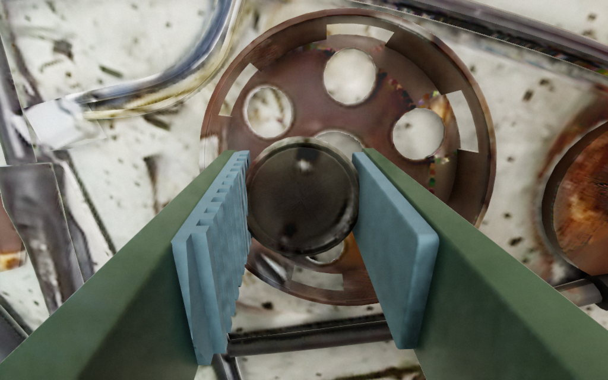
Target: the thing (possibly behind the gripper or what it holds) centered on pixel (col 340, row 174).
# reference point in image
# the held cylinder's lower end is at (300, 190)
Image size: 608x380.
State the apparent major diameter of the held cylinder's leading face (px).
109 px
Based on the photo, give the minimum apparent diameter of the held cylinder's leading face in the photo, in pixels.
103 px
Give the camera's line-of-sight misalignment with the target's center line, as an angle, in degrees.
10°
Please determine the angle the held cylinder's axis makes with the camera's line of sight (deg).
15°
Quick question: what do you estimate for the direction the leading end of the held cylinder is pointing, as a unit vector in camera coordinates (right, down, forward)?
[-0.04, -0.25, 0.97]
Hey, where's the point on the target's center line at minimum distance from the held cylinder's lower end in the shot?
(341, 182)
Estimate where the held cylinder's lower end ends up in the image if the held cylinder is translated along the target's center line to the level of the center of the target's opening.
(304, 182)
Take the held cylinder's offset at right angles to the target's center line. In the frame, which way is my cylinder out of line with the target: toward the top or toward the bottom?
bottom
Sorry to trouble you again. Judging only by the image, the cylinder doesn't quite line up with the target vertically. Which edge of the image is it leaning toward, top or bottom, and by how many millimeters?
Bottom, 3 mm
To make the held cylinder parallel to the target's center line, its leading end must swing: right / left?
right
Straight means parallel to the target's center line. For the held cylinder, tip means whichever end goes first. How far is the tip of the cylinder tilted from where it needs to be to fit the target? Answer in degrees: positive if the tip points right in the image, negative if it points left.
-8°
